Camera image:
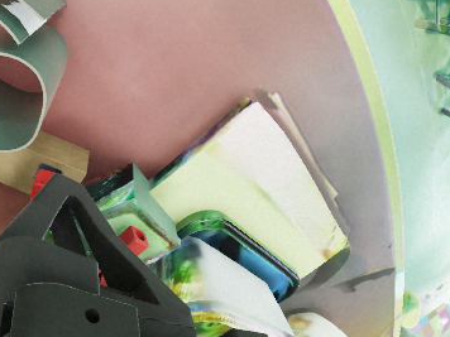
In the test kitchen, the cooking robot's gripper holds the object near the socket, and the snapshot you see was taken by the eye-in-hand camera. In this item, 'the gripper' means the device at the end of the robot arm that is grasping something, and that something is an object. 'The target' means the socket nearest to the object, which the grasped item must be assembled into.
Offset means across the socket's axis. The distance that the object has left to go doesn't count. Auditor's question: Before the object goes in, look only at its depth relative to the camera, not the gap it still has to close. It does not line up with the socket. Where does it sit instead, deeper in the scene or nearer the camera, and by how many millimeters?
Nearer the camera, 4 mm
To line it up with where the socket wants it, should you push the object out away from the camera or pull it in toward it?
Push out
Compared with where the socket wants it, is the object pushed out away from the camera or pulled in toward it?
Pulled in
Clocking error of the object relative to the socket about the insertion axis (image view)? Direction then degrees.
CCW 10 deg
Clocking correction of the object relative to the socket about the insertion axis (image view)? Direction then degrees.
CW 10 deg
